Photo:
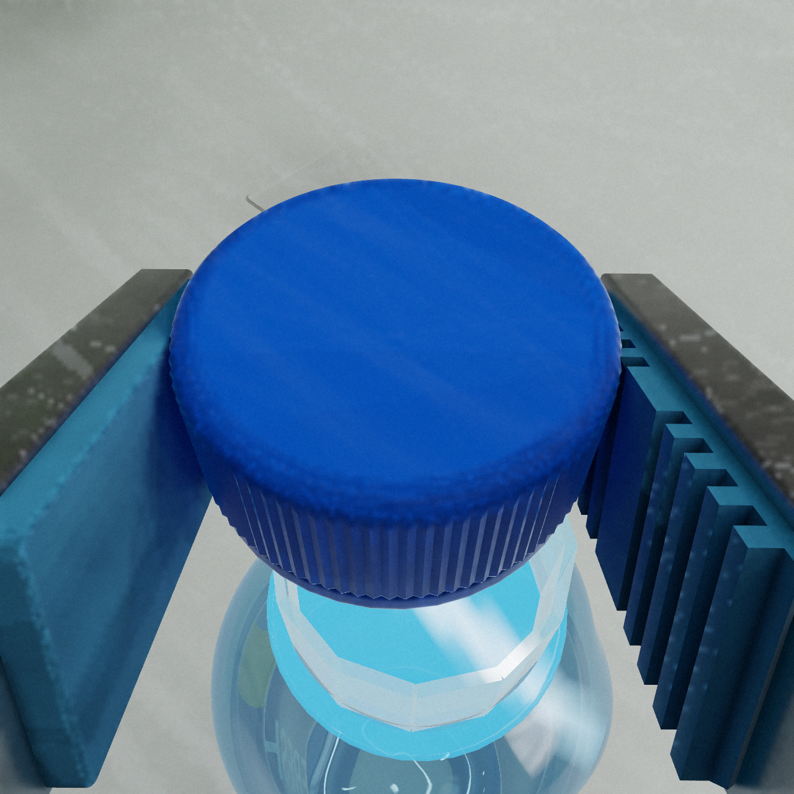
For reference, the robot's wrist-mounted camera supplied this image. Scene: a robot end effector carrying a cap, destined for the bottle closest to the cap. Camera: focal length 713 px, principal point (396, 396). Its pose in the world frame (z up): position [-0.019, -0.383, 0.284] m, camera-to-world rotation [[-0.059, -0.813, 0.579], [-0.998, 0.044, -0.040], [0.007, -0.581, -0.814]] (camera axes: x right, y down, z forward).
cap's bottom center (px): (395, 436)
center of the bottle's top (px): (422, 535)
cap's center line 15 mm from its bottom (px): (395, 349)
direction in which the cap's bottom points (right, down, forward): [0.00, 0.60, 0.80]
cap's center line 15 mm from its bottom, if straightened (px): (396, 351)
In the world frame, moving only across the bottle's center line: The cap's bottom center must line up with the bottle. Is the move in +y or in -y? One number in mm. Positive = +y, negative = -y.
-3
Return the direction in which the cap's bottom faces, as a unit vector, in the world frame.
[-0.02, 0.00, -1.00]
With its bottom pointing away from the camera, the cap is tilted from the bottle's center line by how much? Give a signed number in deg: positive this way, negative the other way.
-1.3
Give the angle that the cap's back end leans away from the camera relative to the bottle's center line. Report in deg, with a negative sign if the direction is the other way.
1.3
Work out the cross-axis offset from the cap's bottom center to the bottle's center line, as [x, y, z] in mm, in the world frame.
[-8.2, -2.7, 0.0]
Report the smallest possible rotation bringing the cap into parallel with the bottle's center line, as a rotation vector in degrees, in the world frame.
[0, -1, 0]
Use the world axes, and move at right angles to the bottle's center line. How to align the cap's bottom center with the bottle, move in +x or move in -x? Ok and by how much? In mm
8 mm -x
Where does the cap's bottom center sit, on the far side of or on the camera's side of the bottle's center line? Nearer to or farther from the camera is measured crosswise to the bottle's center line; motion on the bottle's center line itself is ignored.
far side
